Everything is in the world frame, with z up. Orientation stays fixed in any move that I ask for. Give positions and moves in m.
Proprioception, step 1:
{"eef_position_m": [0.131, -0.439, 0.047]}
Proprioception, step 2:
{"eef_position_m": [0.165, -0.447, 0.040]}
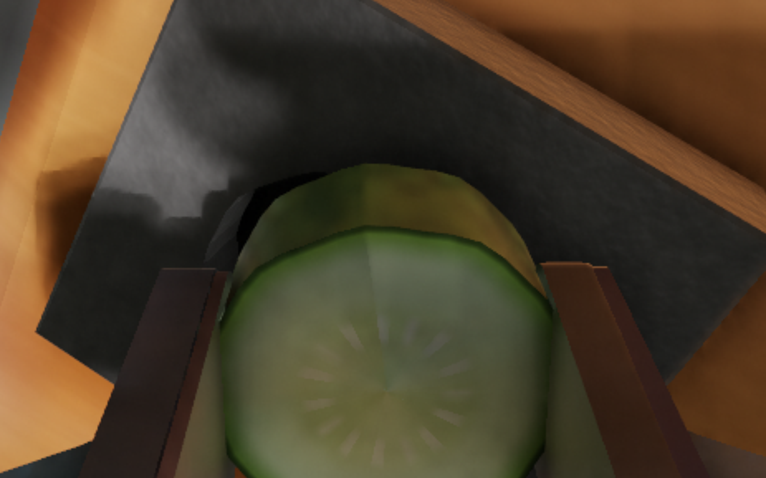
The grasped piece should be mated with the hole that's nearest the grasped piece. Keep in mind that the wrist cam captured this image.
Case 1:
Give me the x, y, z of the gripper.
[0.165, -0.447, 0.040]
